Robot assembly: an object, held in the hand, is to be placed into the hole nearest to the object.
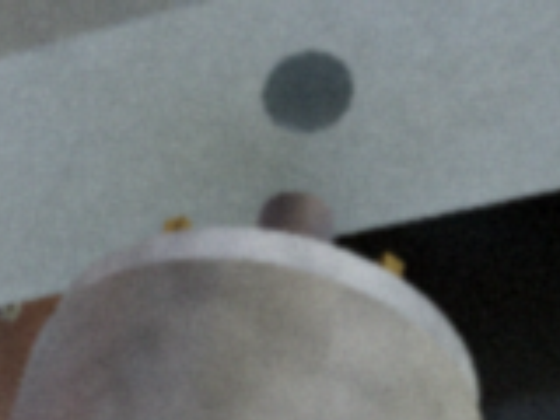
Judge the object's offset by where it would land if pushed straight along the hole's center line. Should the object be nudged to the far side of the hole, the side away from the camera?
Yes

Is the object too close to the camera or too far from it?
Too close

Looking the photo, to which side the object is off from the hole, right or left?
Left

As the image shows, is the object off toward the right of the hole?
No

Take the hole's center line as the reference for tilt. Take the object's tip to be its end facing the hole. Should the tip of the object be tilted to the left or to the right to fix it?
The tip should be tilted to the left.

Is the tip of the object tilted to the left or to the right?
The tip is tilted to the right.

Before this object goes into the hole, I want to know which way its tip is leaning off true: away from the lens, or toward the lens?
Toward the lens
